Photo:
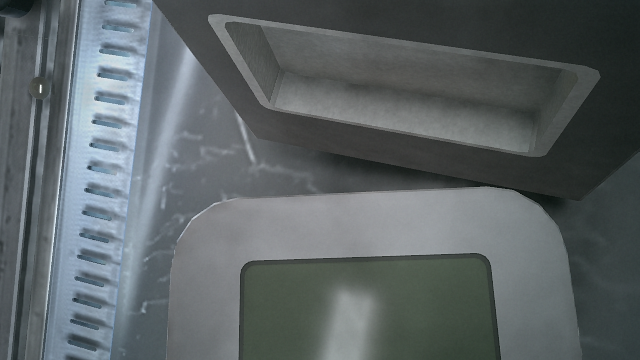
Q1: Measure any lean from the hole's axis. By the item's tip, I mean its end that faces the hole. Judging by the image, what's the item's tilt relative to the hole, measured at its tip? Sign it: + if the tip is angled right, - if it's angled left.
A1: -16°
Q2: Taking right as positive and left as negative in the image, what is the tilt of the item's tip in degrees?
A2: -16°
